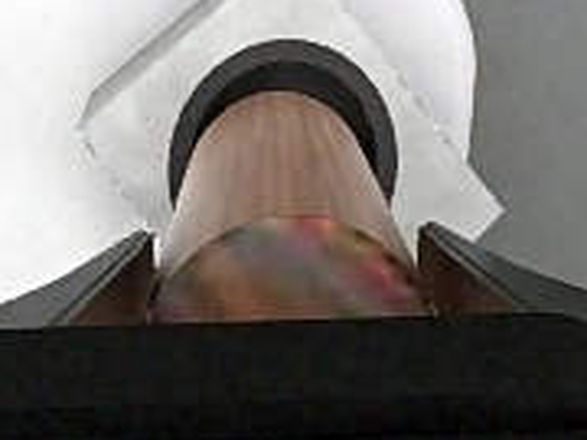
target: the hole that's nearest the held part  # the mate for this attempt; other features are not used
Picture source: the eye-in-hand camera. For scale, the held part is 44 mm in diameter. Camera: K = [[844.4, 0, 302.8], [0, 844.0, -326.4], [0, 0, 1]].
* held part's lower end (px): (277, 193)
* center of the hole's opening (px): (284, 162)
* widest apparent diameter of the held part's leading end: 212 px
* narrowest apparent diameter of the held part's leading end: 185 px
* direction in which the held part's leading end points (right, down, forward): [-0.05, 0.29, 0.95]
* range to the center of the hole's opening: 23.6 cm
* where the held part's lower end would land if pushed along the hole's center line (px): (275, 187)
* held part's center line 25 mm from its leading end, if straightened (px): (289, 240)
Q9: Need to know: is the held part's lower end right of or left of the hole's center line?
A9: left
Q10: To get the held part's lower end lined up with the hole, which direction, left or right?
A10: right
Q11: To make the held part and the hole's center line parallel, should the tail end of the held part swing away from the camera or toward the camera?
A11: away
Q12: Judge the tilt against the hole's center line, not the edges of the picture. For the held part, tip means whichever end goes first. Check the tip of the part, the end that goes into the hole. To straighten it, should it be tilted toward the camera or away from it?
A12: Toward the camera
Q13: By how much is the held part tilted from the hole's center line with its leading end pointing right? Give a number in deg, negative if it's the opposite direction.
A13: 3
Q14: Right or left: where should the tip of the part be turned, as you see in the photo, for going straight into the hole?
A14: left
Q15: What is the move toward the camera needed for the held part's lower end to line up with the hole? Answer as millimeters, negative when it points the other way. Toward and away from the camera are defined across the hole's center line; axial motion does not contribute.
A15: 4.6
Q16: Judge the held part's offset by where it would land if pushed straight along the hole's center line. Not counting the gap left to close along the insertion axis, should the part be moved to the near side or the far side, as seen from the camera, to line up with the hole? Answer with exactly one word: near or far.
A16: near
